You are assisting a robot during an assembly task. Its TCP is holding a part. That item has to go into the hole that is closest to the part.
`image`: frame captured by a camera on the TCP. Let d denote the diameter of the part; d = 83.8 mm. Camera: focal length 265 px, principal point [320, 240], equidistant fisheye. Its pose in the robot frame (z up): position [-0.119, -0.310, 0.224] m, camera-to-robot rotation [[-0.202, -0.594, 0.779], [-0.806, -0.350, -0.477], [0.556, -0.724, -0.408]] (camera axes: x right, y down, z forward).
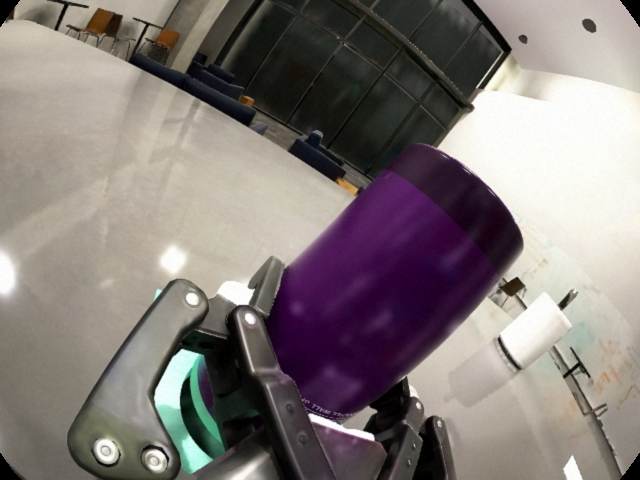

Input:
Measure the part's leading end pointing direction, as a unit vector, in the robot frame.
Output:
[-0.11, 0.17, -0.98]
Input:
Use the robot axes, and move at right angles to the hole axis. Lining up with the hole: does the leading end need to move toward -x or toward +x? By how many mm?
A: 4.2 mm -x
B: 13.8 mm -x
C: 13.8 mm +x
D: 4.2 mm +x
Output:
A
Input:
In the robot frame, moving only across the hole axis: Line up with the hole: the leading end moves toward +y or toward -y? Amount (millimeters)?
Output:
1.1 mm +y
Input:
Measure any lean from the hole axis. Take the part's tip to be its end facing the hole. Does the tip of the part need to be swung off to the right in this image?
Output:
Yes.
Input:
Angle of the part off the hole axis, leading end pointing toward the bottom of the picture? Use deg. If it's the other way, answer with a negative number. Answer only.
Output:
9
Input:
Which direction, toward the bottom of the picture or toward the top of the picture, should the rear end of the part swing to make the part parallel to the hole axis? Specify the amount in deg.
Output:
9° down
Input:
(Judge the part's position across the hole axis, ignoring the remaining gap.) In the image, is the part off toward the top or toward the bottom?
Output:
Top
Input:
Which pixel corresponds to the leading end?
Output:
[253, 397]
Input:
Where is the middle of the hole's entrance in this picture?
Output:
[246, 407]
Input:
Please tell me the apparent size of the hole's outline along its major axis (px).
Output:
133
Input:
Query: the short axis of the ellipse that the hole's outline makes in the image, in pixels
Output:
111
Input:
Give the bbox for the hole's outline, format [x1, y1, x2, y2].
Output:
[179, 350, 304, 471]
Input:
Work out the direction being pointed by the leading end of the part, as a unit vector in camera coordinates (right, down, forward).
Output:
[-0.66, 0.72, 0.23]
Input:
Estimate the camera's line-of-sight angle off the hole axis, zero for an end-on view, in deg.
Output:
28
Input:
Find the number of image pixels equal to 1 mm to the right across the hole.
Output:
1.5
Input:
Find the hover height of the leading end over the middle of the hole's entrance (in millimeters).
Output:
9.0
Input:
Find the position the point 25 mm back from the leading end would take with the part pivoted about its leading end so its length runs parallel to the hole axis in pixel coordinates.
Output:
[271, 383]
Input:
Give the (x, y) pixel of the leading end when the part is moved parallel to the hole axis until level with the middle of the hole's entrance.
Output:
[247, 401]
